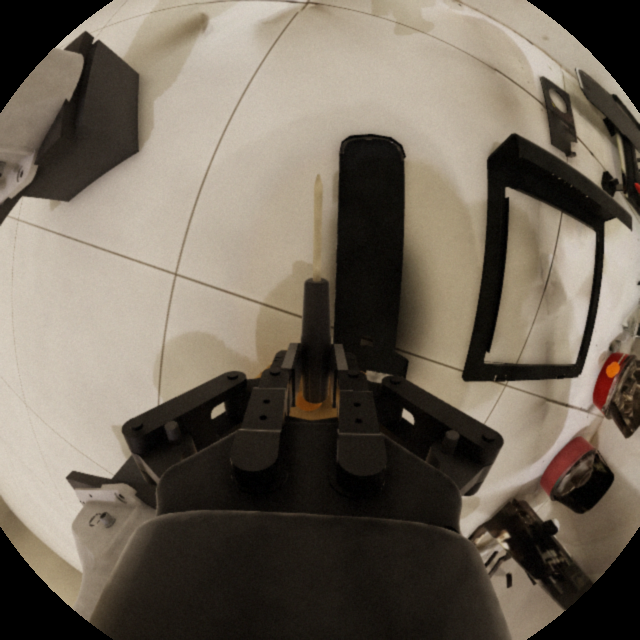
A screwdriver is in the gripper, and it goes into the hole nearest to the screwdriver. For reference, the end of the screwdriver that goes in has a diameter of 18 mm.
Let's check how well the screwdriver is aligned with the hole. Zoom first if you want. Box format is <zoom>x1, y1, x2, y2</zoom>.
<zoom>230, 330, 370, 470</zoom>
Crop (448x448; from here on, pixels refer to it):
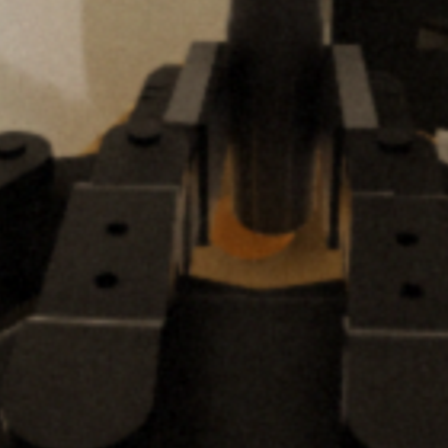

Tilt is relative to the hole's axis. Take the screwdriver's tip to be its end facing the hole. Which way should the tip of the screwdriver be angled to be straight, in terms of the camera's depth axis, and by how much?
Away from the camera, 7°

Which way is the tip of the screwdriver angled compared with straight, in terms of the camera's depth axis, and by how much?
Toward the camera, 7°
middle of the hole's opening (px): (251, 223)
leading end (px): (273, 214)
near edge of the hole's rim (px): (249, 259)
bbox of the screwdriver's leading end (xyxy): [234, 189, 311, 241]
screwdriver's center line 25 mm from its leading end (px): (274, 122)
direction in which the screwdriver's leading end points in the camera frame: [-0.02, 0.89, 0.46]
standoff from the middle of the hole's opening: 2.8 mm
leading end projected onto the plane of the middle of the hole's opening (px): (272, 222)
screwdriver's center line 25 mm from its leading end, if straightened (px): (276, 133)
